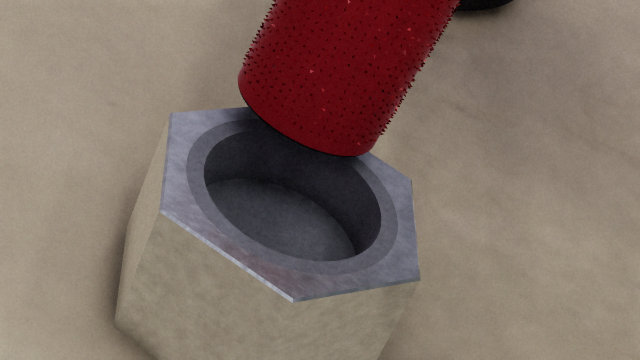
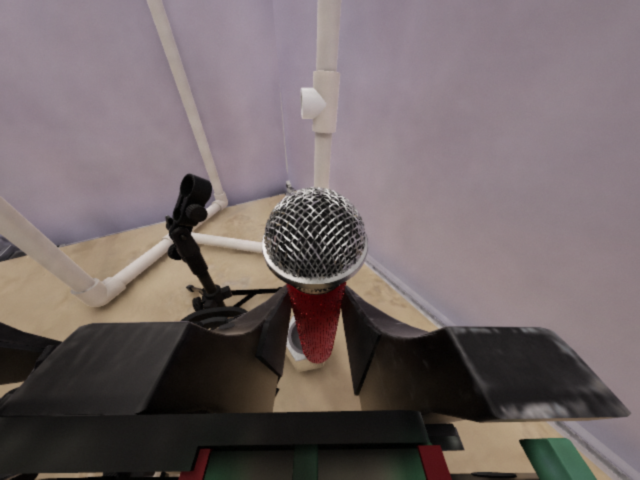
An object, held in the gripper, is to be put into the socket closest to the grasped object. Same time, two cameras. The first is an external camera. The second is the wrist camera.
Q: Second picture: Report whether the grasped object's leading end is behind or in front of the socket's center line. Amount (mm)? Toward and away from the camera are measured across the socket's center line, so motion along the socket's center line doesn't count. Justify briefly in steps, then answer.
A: The second picture: bottom at (317, 346), socket at (306, 334)
The first picture: bottom at (305, 110), socket at (293, 193)
Let g be the gap along the axis, d the offset away from the second picture's camera, and s the offset to the right in the second picture
s ≈ 13.9 mm
In the second picture it looks -16.2 mm out along the axis: 0.43 g + 0.9 d - 0.05 s = -16.2
In the first picture it looks 19.7 mm out along the axis: 0.79 g - 0.57 d + 0.21 s = 19.7
Solving: g = 6.6 mm, d = -20.4 mm
=> In front, 20.4 mm
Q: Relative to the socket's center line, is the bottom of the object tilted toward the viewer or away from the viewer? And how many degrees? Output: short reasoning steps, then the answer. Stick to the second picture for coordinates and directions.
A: If it were straight, the object would be seen about 22° from end-on
It's seen about 13° from end-on
Its top leans 22 - 13 = 9° toward the viewer, so its bottom points away from the viewer
=> Away, 9°
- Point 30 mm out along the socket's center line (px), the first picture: (338, 96)
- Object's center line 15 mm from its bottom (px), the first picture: (332, 61)
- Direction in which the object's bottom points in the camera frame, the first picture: [-0.44, 0.76, 0.47]
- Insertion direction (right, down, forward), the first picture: [-0.34, 0.73, 0.60]
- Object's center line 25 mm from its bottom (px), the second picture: (317, 341)
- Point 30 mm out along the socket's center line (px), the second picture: (306, 323)
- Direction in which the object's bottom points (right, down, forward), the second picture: [0.00, 0.68, 0.73]
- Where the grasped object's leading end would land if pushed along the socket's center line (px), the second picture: (317, 348)
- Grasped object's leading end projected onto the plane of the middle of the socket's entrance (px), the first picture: (296, 130)
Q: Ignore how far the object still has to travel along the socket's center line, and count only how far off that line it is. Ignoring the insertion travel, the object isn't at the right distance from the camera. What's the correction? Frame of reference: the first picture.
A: Bring it closer to the camera.
